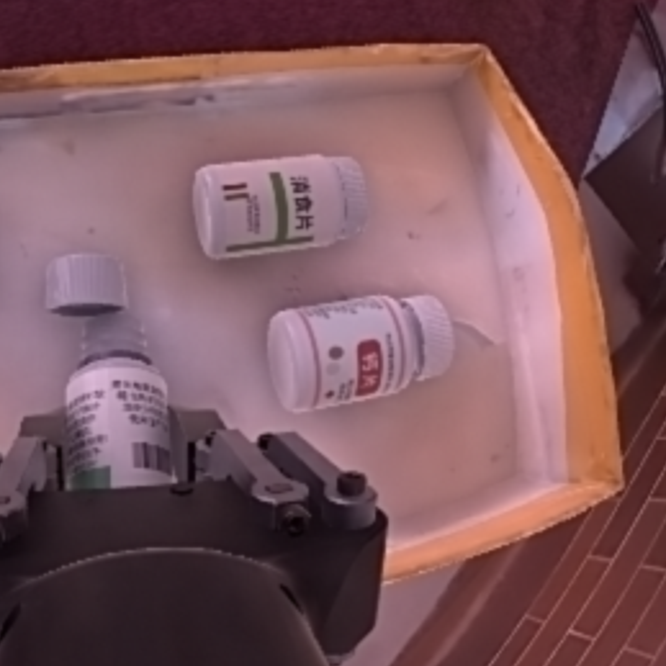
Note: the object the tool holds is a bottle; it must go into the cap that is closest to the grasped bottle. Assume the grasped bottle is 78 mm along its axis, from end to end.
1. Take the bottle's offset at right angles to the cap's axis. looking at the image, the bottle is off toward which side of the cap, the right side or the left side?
the right side
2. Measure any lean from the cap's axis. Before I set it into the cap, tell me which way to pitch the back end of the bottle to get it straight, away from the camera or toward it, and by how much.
Away from the camera by 23.9°
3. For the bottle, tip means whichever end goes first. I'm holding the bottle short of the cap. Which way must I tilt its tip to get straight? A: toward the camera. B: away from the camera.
A
